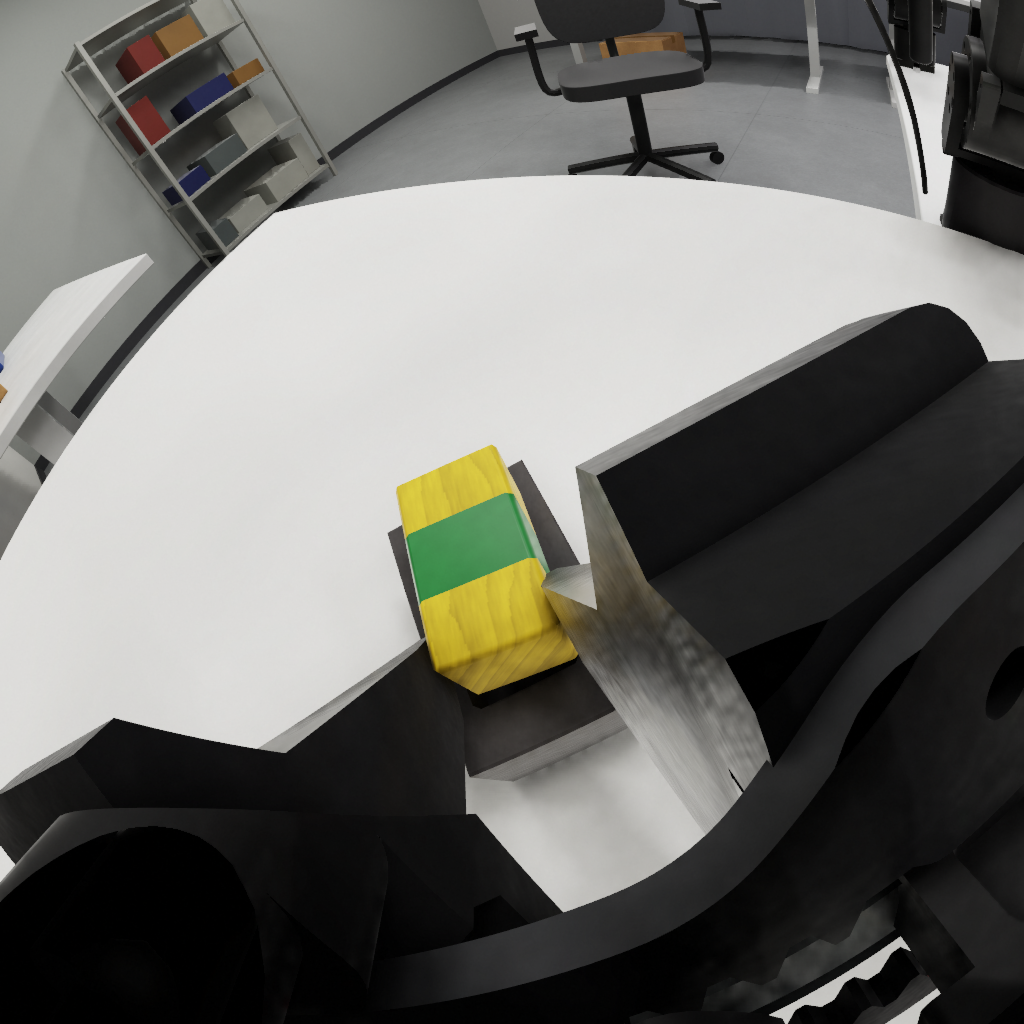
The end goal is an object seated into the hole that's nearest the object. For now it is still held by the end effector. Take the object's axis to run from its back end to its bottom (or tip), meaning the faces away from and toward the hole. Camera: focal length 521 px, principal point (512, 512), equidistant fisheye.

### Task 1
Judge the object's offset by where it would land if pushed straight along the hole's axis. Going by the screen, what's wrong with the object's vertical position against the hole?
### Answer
It's high

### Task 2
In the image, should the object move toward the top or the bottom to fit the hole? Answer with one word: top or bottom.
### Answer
bottom

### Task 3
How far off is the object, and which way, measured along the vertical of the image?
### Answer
1.9 mm toward the top

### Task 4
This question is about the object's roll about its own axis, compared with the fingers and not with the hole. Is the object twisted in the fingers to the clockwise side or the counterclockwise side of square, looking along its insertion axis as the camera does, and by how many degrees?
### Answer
the clockwise side, 5.6 degrees

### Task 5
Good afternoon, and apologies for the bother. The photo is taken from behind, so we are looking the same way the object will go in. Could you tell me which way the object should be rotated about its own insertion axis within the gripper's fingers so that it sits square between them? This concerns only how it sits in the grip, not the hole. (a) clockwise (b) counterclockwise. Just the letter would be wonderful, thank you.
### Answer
b

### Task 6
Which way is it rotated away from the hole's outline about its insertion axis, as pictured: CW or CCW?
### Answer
CW

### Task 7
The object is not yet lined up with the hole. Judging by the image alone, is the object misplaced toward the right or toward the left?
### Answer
Toward the right

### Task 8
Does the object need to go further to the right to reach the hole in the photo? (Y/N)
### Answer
N

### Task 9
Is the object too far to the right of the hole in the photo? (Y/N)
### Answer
Y
